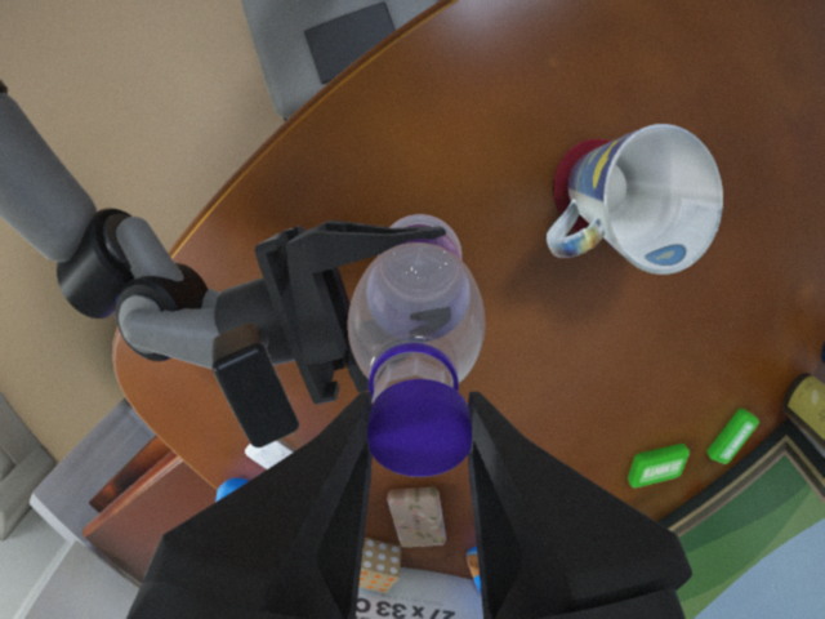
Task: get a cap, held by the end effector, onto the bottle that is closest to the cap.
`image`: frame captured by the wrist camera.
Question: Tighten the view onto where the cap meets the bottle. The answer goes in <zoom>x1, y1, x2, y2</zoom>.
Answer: <zoom>340, 320, 500, 480</zoom>
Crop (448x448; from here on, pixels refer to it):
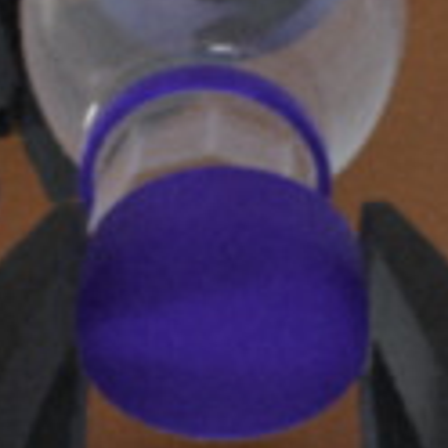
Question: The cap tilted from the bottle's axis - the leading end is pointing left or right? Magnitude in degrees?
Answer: left, 1°
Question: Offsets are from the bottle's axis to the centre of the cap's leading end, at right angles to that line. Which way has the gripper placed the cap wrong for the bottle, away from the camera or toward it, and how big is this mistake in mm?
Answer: Away from the camera, 2.7 mm.
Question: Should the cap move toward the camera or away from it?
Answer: toward
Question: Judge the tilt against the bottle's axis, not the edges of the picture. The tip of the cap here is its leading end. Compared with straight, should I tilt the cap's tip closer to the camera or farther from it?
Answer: Farther from the camera.
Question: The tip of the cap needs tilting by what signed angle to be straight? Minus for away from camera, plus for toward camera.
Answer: -4°
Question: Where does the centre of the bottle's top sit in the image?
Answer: (202, 241)
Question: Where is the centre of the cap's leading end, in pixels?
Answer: (222, 276)
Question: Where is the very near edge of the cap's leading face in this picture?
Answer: (228, 163)
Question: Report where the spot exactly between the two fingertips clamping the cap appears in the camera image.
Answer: (223, 246)
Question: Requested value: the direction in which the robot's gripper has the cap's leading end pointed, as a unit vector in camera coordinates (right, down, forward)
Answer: [0.01, -0.43, 0.90]
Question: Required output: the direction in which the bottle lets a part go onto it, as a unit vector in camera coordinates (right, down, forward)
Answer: [0.03, -0.36, 0.93]
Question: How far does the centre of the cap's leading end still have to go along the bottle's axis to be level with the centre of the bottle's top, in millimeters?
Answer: 2.6 mm
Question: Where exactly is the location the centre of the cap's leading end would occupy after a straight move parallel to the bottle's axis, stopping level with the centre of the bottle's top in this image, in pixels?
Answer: (223, 261)
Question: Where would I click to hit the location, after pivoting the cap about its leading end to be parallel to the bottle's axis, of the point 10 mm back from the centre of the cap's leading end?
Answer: (221, 336)
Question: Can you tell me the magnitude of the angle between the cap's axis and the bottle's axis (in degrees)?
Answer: 4°
